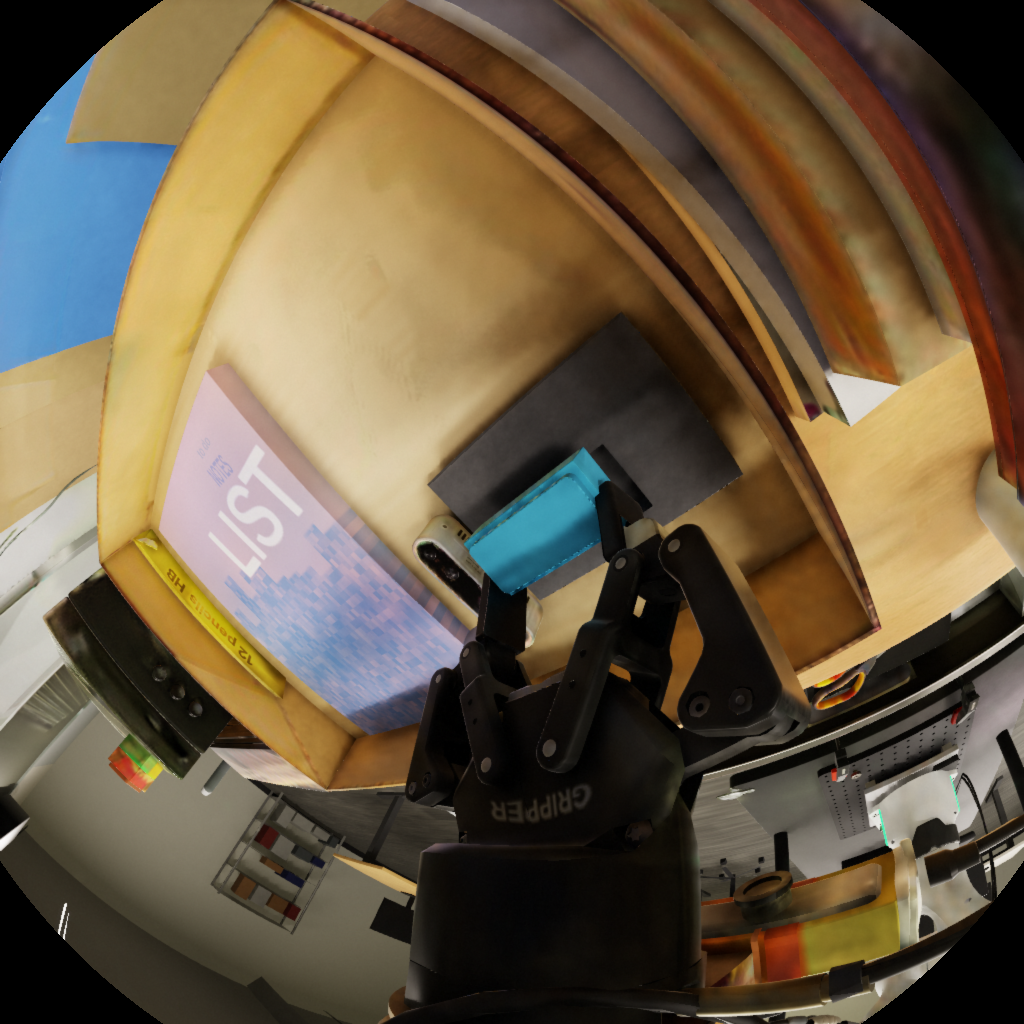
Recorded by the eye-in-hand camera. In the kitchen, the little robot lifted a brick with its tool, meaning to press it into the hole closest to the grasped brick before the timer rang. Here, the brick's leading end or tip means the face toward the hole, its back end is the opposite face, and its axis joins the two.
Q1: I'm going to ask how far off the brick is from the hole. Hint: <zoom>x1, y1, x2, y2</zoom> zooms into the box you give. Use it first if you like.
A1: <zoom>390, 370, 750, 730</zoom>
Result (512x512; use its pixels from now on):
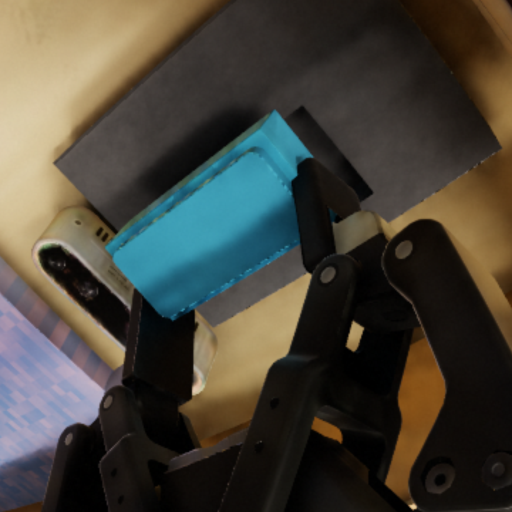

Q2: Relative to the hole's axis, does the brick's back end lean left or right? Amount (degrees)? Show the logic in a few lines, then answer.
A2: Leading end at [229, 208]
20 mm back along its center line: [209, 237]
If it were straight, that would be at [216, 242]
The difference has a component of 7.7 px left
At about 3.56 px/mm, that's 7.7 / 3.56 = 2.2 mm
Its back end leans asin(2.2 / 20) = 6° that way, so its leading end points right
So: 6 degrees left

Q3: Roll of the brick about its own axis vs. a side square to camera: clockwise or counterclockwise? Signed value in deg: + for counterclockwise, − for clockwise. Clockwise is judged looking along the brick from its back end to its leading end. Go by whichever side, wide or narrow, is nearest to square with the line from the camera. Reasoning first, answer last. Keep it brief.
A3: Across its leading end, its midline runs from [196, 169] to [261, 247]
Square to the camera, that would run from [186, 179] to [271, 237]
So it's rolled about 19° clockwise
So: -19

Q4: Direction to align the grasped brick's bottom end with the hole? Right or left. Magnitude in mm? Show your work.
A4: Leading end at [229, 208], hole at [256, 208]
Gap along the axis ≈ 11.7 mm
Pushed straight in, it lands at [235, 191]
Its miss has a component of 24.9 px left
Scale that way ≈ 3.06 px/mm
Offset = 24.9 / 3.06 = 8.1 mm
So: 8.1 mm right

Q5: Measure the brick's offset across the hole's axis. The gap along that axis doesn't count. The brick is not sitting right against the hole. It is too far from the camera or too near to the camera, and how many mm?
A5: Too near to the camera, by 3.5 mm.

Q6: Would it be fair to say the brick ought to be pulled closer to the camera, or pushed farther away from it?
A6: pushed

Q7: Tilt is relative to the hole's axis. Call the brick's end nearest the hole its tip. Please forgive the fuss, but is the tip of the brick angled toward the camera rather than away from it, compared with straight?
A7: No

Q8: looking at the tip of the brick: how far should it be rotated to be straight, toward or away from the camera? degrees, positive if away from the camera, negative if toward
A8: -2°

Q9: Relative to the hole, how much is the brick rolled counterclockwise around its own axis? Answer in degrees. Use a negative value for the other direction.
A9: 0
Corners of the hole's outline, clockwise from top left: [147, 221], [302, 105], [374, 193], [216, 293]
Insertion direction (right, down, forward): [0.26, -0.46, 0.85]
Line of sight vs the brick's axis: 30 degrees
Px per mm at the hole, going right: 3.0
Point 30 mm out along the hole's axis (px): [241, 257]
